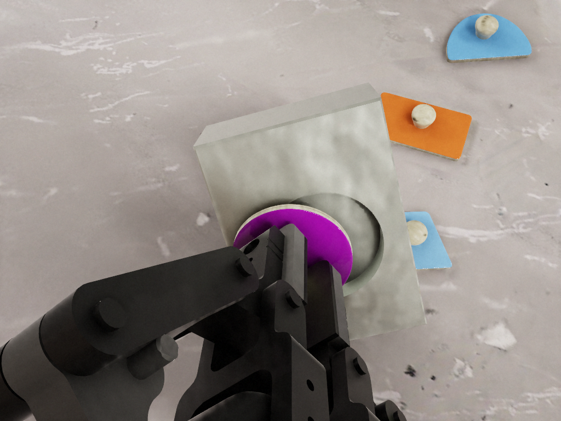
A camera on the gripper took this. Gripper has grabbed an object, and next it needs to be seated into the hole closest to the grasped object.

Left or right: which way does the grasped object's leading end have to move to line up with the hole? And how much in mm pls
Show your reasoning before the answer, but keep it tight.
Leading end at (292, 254), hole at (323, 248)
Gap along the axis ≈ 5.1 mm
Pushed straight in, it lands at (292, 248)
Its miss has a component of 31.4 px left
Scale that way ≈ 2.75 px/mm
Offset = 31.4 / 2.75 = 11.4 mm
Answer: 11.4 mm right
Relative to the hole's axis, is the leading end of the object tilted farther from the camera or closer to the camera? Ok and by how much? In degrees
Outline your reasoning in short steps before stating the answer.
Leading end at (292, 254)
10 mm back along its center line: (290, 271)
If it were straight, that would be at (292, 267)
The difference has a component of 4.3 px farther from the camera
At about 2.62 px/mm, that's 4.3 / 2.62 = 1.6 mm
Its back end leans asin(1.6 / 10) = 9° that way, so its leading end points closer to the camera
Answer: 9 degrees closer
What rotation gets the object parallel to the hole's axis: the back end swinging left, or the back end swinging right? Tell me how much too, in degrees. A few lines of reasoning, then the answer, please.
Leading end at (292, 254)
10 mm back along its center line: (290, 271)
If it were straight, that would be at (292, 267)
The difference has a component of 2.1 px left
At about 2.95 px/mm, that's 2.1 / 2.95 = 0.7 mm
Its back end leans asin(0.7 / 10) = 4° that way, so its leading end points right
Answer: 4 degrees right
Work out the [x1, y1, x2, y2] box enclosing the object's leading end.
[233, 203, 352, 299]
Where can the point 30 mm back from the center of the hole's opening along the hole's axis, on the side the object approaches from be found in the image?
(329, 290)
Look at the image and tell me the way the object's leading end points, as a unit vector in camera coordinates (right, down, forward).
[0.08, -0.52, 0.85]
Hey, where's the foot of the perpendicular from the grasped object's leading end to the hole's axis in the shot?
(324, 254)
